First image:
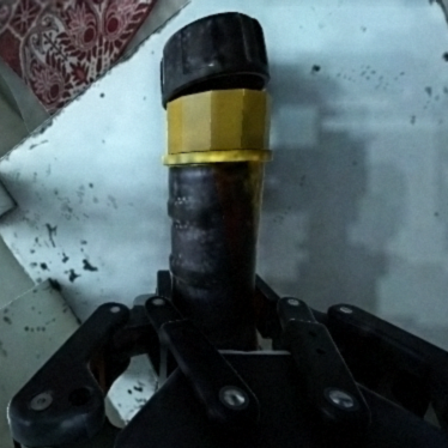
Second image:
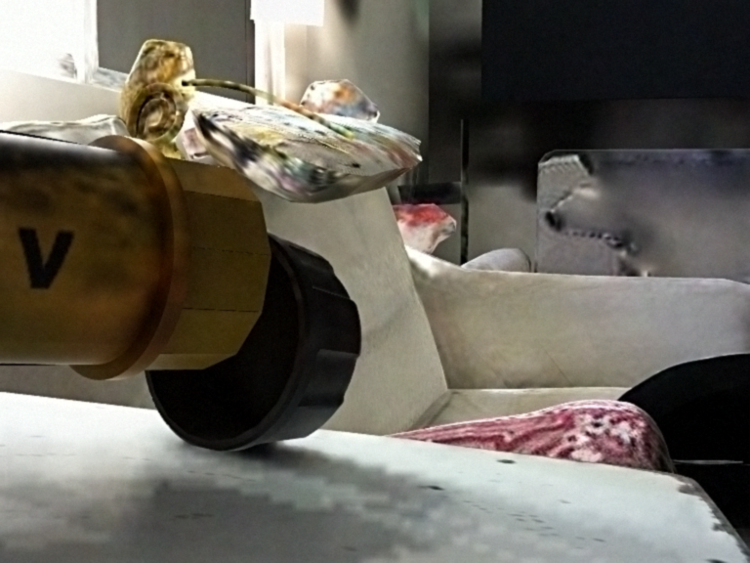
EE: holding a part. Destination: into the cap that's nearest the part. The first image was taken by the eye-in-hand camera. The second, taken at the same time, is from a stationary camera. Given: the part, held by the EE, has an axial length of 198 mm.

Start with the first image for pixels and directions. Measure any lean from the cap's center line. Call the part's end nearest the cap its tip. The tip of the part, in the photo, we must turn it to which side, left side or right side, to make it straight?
left

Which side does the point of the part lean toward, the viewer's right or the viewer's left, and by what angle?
The viewer's right, 8°

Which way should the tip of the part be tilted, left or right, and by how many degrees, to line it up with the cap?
Left, 8 degrees

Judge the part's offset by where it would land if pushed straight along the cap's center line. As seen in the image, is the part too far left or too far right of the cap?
Too far right

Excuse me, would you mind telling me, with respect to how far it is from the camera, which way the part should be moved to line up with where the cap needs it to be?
Farther from the camera

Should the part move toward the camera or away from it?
away

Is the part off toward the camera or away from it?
toward

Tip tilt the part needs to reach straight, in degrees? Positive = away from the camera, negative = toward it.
+5°

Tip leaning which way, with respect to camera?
Toward the camera.
